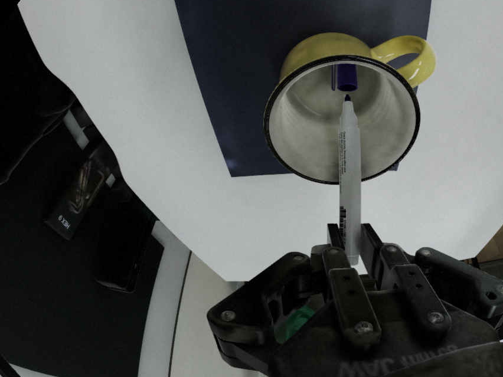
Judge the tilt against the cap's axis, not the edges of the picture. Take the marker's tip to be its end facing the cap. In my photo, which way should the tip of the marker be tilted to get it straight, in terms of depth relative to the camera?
Toward the camera
